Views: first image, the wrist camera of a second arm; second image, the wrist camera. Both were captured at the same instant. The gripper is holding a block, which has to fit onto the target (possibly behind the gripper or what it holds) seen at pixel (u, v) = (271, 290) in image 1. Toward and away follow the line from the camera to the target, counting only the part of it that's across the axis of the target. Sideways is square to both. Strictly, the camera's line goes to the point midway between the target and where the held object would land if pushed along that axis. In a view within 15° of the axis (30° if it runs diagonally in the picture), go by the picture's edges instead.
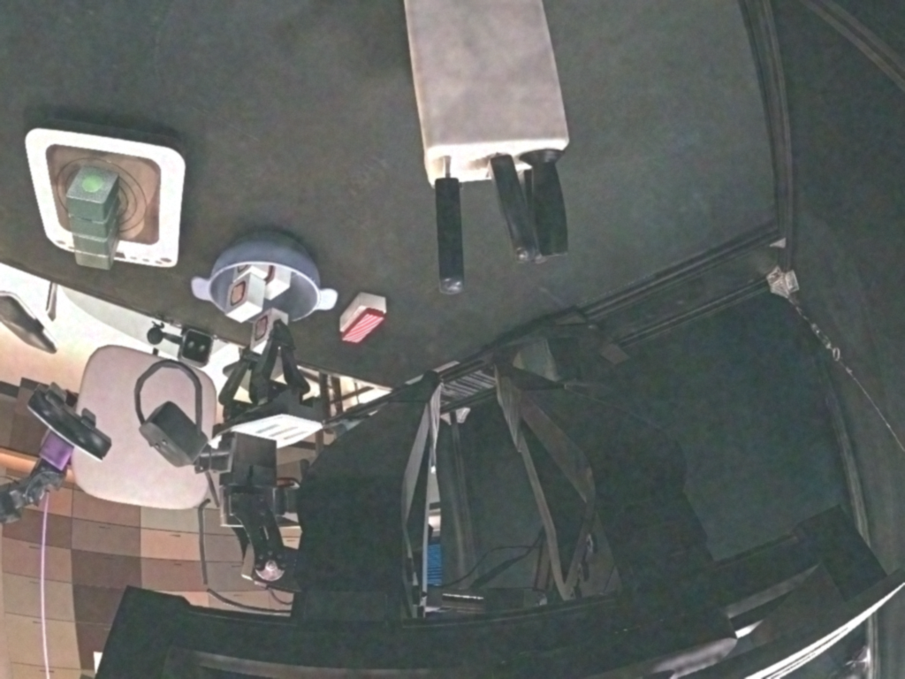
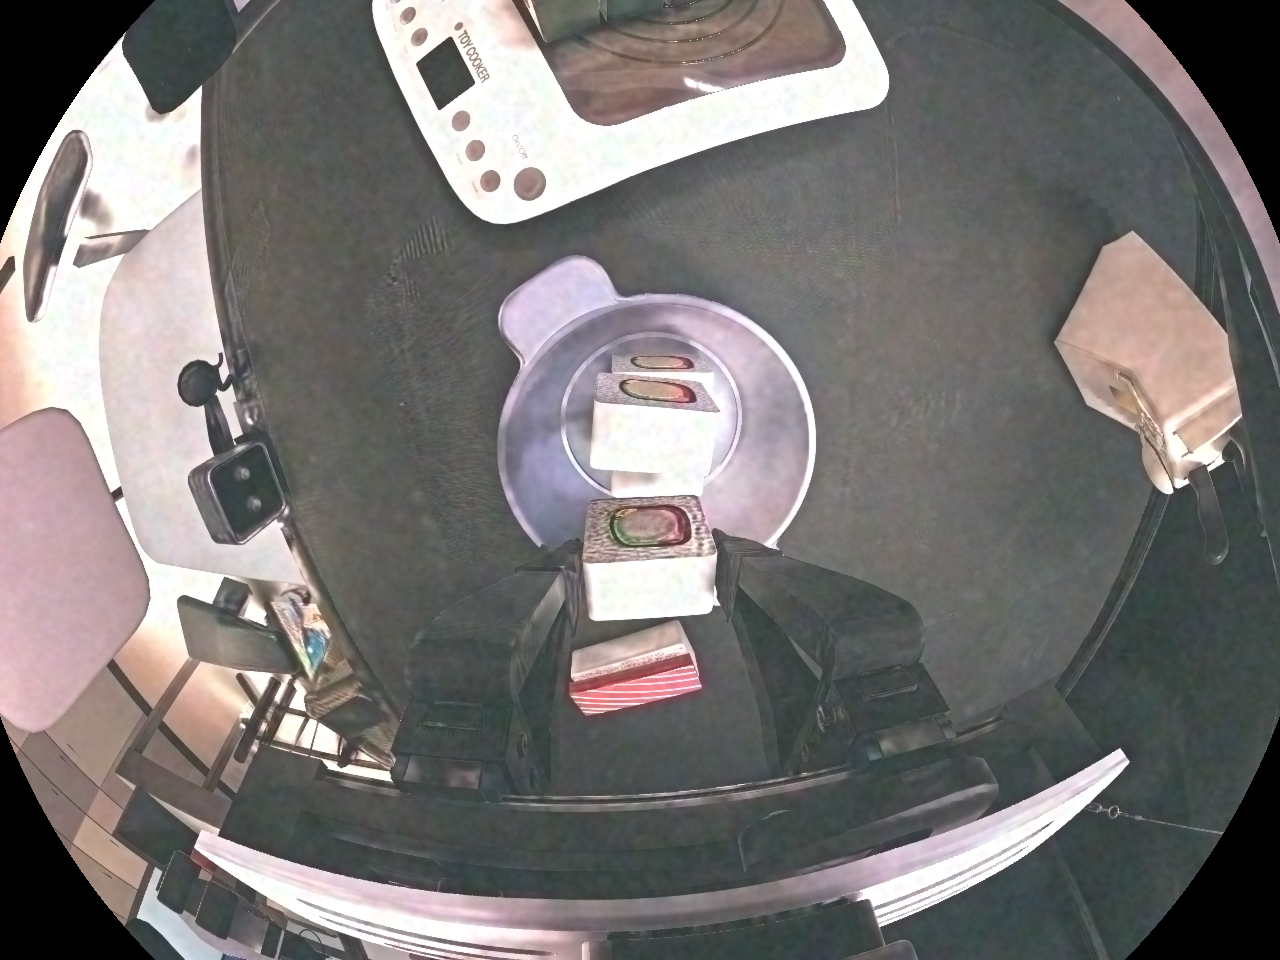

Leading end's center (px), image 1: (270, 316)
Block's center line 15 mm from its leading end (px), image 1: (269, 328)
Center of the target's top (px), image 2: (658, 473)
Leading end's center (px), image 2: (644, 523)
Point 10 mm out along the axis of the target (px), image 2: (661, 485)
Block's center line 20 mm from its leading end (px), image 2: (648, 556)
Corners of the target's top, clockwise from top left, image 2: (611, 449), (706, 447), (702, 496), (613, 498)
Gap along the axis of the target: 25.4 mm
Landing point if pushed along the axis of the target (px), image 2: (639, 489)
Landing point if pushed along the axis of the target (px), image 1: (272, 295)

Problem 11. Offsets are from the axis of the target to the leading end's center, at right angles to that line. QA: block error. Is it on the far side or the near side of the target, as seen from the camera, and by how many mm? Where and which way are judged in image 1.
Far side, 9.8 mm

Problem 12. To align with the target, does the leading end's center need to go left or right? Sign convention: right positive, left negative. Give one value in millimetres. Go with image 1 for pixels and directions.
-1.7

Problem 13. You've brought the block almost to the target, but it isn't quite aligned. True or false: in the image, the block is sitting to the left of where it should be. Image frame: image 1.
False

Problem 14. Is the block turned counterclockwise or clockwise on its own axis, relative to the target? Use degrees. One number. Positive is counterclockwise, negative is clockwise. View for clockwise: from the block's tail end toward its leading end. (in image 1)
1
